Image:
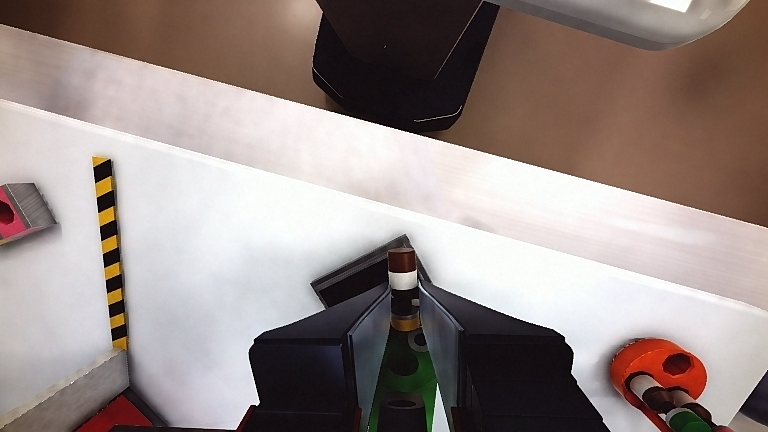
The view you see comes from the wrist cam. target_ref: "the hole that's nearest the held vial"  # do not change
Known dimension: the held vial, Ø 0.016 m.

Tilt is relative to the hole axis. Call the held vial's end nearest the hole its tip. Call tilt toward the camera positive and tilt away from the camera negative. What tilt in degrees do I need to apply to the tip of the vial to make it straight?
-9°

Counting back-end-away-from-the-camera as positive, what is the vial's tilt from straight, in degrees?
9 degrees

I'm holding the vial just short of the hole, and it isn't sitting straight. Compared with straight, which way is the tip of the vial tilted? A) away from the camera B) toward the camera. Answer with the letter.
B

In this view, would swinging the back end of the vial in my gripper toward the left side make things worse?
Yes

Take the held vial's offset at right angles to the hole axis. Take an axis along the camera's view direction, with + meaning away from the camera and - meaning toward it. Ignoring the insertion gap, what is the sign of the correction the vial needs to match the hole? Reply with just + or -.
-
